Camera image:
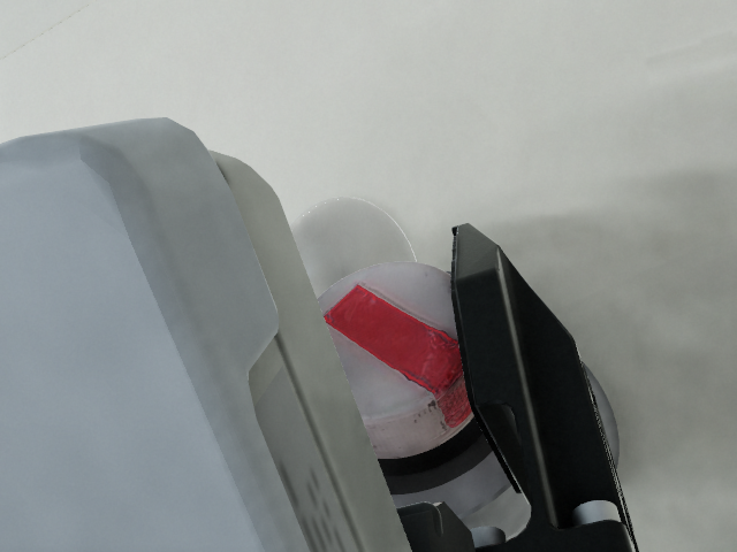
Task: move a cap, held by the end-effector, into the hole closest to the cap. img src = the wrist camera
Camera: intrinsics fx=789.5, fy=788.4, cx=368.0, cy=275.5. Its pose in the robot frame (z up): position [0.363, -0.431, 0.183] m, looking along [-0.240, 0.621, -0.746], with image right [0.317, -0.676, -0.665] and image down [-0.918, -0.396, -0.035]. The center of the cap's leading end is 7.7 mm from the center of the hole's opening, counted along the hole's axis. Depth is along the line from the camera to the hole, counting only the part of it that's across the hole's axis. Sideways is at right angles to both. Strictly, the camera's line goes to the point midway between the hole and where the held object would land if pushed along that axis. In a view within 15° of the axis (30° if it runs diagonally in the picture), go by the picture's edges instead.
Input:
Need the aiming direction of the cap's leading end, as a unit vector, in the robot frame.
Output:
[-0.65, -0.02, -0.76]
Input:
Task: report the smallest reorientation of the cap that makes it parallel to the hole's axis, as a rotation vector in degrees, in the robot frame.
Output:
[1, -1, -1]
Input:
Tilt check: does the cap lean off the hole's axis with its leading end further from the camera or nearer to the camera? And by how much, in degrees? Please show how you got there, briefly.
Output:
If it were straight, the cap would be seen about 36° from end-on
It's seen about 37° from end-on
Its tail end leans 37 - 36 = 1° further from the camera, so its leading end points nearer to the camera
=> 1 deg nearer
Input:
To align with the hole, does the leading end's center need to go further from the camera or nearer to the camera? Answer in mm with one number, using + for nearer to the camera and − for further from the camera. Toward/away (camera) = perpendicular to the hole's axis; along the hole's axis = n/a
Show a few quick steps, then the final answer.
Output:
Leading end at [400, 373], hole at [406, 385]
Gap along the axis ≈ 7.7 mm
Pushed straight in, it lands at [410, 392]
Its miss has a component of 7.8 px nearer to the camera
Scale that way ≈ 3.82 px/mm
Offset = 7.8 / 3.82 = 2.0 mm
=> -2.0
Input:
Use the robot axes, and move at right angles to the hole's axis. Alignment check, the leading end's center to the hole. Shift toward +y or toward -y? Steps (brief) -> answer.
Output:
Move to the right ≈ -0.1 mm, along [0.70, -0.40, -0.59]
Move further from the camera ≈ 2.0 mm, along [0.31, 0.91, -0.26]
y: -0.1 × -0.4 + 2.0 × 0.91 = 1.9 mm
=> +y
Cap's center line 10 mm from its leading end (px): [386, 346]
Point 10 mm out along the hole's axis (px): [393, 361]
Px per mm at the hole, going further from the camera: 3.8
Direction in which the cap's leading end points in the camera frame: [0.31, 0.63, 0.71]
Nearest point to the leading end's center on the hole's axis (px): [396, 366]
